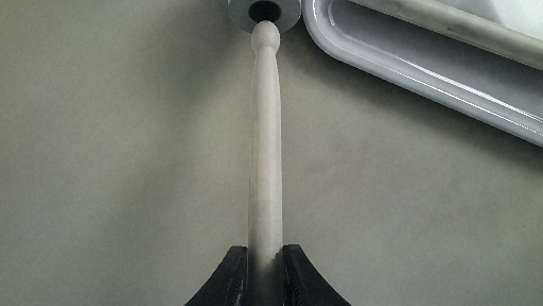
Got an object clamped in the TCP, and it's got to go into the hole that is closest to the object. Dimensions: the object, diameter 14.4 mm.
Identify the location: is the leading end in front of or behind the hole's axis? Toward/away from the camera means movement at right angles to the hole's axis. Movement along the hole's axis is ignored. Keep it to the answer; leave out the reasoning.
Behind

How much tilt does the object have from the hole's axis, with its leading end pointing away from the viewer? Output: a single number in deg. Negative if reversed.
1

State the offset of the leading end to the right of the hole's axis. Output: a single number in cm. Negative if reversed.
0.04

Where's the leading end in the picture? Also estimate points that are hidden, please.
[265, 23]

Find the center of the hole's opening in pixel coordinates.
[264, 12]

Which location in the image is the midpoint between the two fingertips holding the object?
[265, 268]

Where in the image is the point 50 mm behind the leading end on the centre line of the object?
[265, 115]

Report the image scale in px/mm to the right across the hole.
2.0

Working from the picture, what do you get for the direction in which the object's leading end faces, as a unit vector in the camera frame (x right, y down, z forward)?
[0.00, -0.96, 0.27]

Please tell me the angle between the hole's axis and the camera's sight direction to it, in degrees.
50°

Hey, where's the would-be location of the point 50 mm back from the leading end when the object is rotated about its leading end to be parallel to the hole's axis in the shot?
[266, 116]

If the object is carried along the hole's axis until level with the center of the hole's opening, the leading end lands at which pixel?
[265, 18]

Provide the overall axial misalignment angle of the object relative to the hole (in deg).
1°
